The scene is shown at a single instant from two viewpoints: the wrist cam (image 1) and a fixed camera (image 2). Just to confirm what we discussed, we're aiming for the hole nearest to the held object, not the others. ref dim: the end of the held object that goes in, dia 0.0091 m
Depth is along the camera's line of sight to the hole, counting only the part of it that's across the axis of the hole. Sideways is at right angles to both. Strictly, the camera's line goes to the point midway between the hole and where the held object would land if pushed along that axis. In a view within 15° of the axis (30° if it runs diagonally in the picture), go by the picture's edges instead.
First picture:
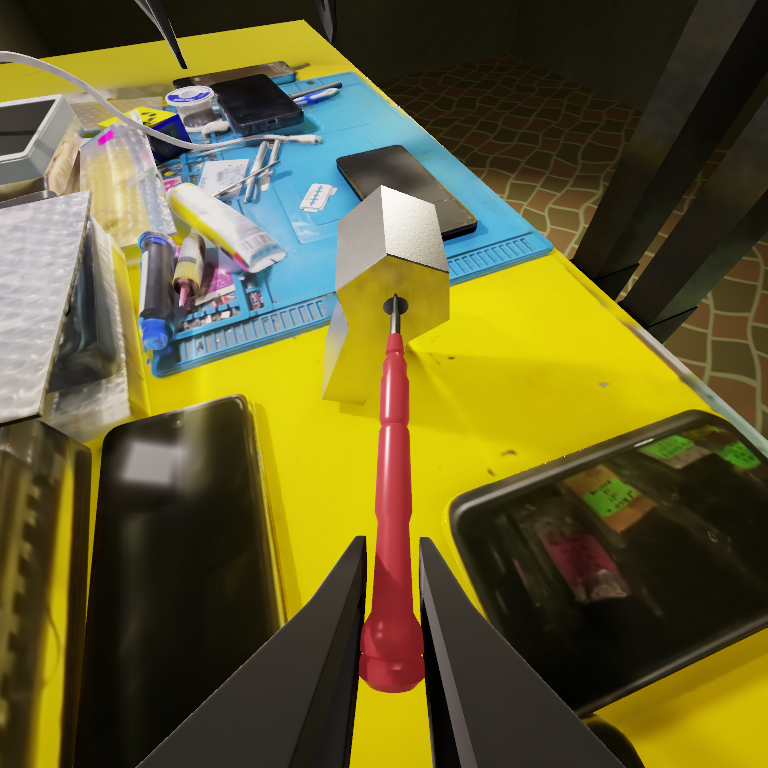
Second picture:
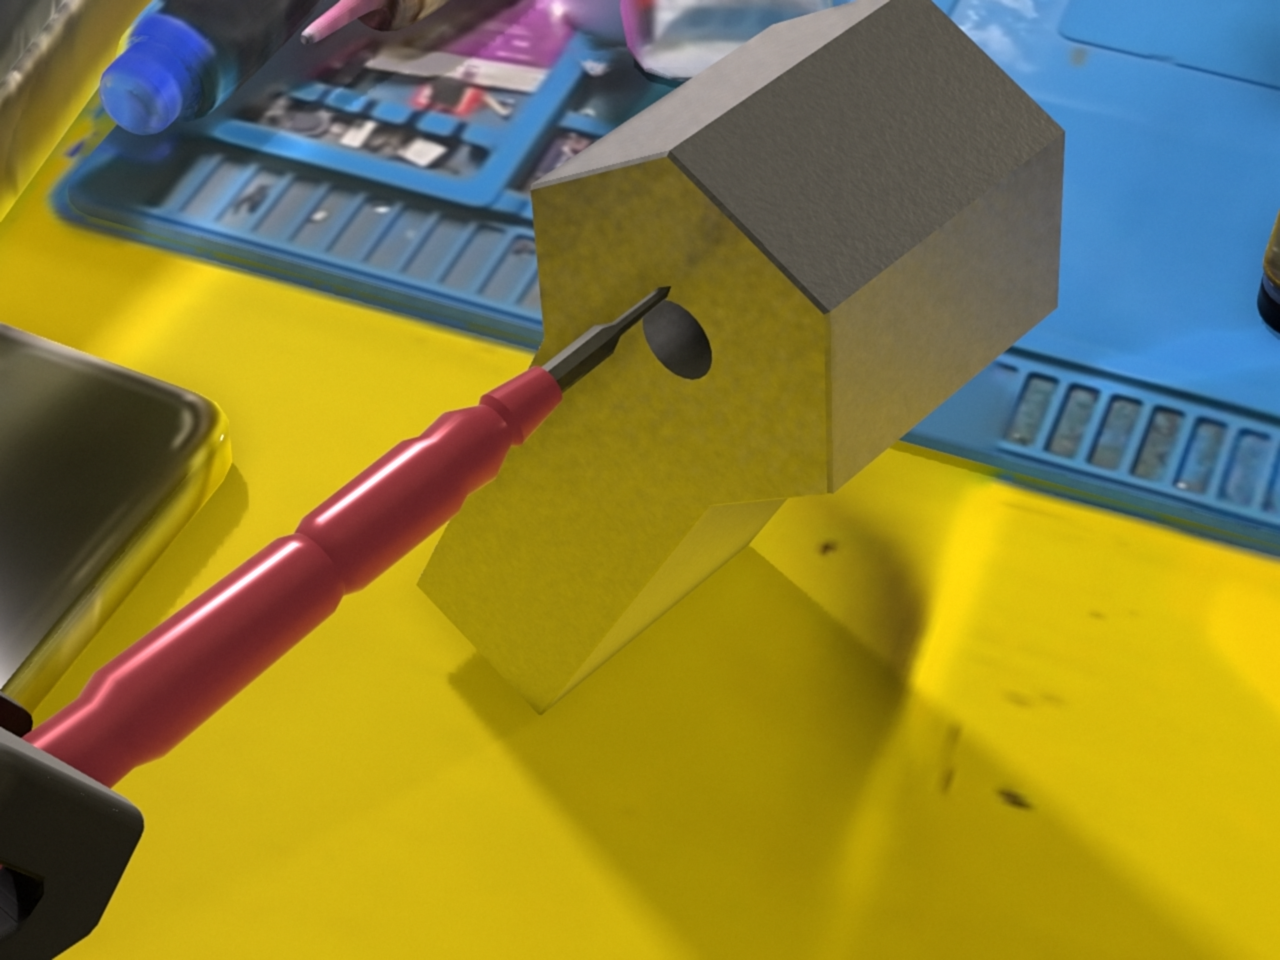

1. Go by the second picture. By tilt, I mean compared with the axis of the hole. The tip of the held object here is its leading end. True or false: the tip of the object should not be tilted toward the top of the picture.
True

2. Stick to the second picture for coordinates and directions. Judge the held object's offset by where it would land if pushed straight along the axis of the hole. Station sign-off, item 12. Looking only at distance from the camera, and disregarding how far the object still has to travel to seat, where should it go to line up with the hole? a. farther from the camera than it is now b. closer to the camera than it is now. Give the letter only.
a

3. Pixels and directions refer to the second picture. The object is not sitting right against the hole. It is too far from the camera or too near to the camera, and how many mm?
Too near to the camera, by 7.2 mm.

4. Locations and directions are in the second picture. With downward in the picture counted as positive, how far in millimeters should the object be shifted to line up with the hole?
+5.4 mm

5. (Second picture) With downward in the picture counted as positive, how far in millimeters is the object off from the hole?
-5.4 mm

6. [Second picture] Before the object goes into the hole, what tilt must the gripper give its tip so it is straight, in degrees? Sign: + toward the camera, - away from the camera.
-10.0°
